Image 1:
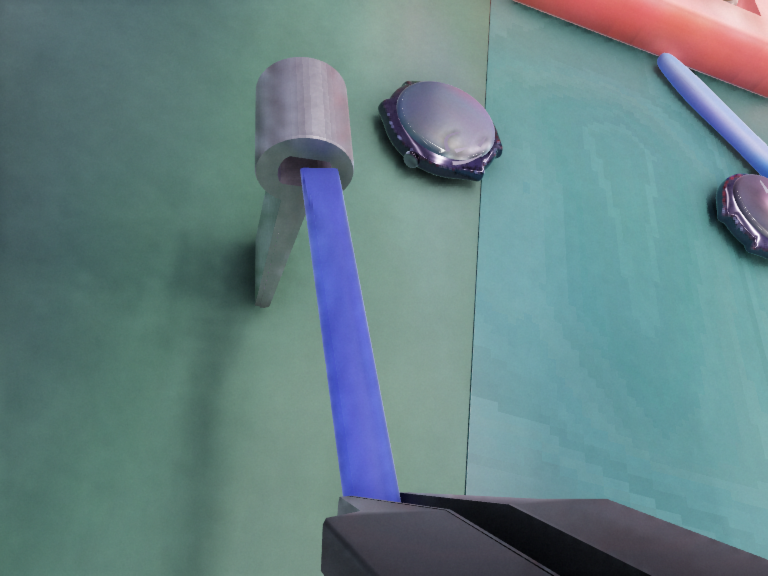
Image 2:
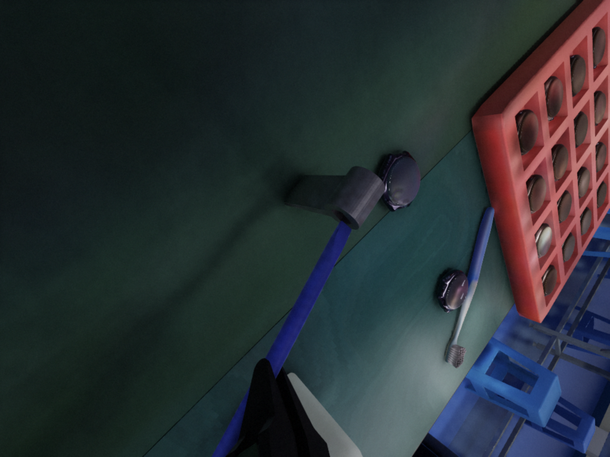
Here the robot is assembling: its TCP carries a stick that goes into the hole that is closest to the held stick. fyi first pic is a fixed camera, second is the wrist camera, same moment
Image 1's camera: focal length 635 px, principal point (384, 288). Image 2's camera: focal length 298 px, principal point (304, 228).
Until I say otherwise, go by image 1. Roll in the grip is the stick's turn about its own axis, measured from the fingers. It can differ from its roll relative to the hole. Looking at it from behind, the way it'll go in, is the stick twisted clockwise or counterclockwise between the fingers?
counterclockwise
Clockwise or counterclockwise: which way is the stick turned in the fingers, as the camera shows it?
counterclockwise
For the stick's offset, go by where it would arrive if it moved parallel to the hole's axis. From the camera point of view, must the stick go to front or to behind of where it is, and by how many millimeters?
To behind, 4.4 mm
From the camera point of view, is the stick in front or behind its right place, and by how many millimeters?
In front, 4.4 mm
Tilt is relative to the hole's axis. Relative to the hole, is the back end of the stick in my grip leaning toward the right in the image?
Yes
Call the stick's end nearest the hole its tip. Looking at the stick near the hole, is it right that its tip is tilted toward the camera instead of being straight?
No
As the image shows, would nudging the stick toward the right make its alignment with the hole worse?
Yes
